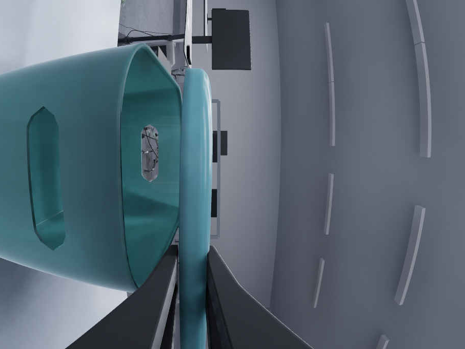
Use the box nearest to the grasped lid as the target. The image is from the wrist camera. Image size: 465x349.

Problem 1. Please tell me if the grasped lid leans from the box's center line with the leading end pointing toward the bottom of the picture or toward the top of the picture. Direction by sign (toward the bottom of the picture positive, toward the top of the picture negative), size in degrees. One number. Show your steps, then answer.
Leading end at (186, 199)
10 mm back along its center line: (198, 199)
If it were straight, that would be at (198, 199)
The difference has a component of 0.1 px toward the bottom of the picture
At about 1.21 px/mm, that's 0.1 / 1.21 = 0.1 mm
Its back end leans asin(0.1 / 10) = 1° that way, so its leading end points toward the top of the picture
Final answer: -1
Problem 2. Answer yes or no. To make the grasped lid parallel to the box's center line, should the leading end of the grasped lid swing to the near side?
no
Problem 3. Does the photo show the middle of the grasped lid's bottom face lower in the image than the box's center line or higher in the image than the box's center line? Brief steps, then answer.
Leading end at (186, 199), box at (167, 161)
Gap along the axis ≈ 20.5 mm
Pushed straight on, it lands at (162, 198)
Its miss has a component of 37.4 px toward the bottom of the picture
Scale that way ≈ 1.15 px/mm
Offset = 37.4 / 1.15 = 32.5 mm
Final answer: lower
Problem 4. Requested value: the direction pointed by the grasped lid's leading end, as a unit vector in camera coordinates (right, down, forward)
[-1.00, -0.02, -0.04]
